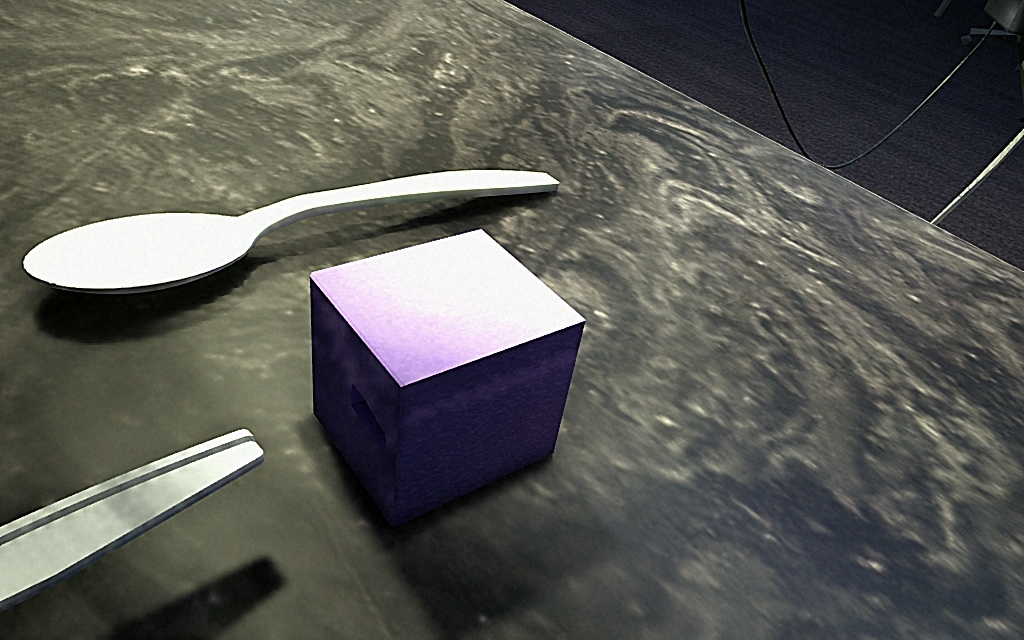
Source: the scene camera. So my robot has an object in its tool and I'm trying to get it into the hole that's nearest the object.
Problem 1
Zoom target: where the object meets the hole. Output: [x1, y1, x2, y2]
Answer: [0, 110, 530, 640]
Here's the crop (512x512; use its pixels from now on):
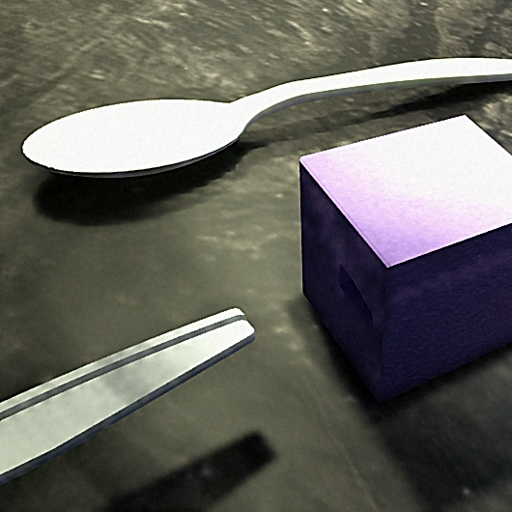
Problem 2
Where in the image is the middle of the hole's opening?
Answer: (355, 296)
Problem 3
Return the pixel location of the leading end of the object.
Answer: (246, 323)
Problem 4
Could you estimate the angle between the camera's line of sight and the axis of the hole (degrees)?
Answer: 69.9°
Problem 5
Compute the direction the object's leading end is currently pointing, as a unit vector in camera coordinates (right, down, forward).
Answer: [0.71, -0.34, 0.62]
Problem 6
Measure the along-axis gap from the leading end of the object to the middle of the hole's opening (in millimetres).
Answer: 19 mm
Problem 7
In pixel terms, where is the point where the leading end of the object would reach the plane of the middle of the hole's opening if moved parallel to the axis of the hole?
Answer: (344, 287)
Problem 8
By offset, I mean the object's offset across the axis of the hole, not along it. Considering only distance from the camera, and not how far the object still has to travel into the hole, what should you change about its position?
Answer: Move it closer to the camera
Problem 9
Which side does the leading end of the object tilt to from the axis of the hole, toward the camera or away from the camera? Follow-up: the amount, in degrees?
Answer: Away, 5.9°
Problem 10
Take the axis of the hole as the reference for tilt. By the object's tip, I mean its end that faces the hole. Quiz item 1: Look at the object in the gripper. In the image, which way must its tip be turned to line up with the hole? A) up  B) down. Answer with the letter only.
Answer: B
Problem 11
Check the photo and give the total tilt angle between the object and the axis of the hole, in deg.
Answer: 8.2°
